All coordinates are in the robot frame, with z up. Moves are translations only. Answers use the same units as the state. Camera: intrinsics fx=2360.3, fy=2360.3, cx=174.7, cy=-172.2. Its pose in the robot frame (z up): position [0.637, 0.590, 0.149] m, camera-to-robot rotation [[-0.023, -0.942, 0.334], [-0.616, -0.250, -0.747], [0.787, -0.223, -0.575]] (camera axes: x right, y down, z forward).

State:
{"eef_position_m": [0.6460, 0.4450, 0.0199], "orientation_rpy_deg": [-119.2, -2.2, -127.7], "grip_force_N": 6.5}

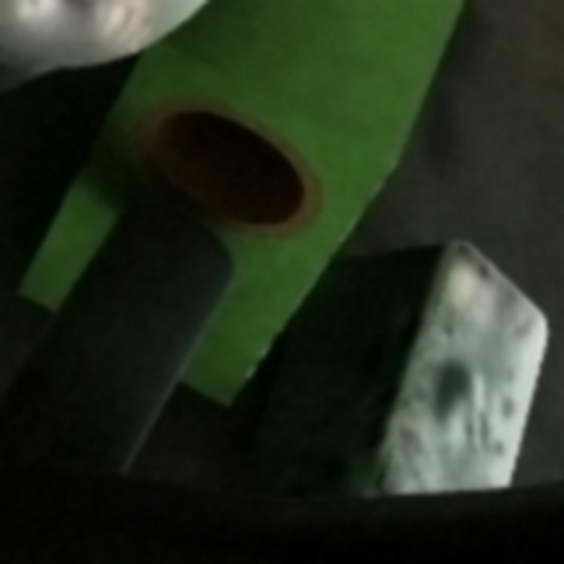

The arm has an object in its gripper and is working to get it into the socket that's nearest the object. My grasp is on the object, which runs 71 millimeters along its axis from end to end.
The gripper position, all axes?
[0.6460, 0.4450, 0.0199]
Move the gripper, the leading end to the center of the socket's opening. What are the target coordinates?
[0.6503, 0.4485, 0.0274]
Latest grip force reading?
6.5 N
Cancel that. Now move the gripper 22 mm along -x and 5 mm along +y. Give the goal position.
[0.6240, 0.4500, 0.0199]
